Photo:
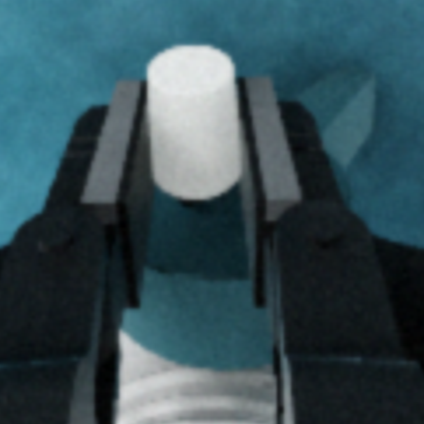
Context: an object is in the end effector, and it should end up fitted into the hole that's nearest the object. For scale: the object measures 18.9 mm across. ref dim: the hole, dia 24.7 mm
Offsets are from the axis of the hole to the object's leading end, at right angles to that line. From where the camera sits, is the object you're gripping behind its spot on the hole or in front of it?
In front
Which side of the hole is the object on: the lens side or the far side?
the lens side
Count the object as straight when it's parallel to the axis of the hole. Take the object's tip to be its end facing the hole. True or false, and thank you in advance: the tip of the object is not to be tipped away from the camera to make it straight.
True
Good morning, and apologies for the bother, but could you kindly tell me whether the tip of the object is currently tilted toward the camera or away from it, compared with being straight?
Away
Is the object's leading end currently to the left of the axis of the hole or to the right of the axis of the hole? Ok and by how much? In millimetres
5.2 mm left
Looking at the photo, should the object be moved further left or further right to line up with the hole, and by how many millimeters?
Further right, 5.2 mm
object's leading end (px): (196, 164)
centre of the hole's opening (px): (221, 182)
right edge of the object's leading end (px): (242, 162)
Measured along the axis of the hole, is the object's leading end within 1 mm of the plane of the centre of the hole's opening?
no
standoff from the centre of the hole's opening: 15.1 mm
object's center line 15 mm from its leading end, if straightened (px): (193, 98)
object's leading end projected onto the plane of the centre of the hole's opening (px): (200, 226)
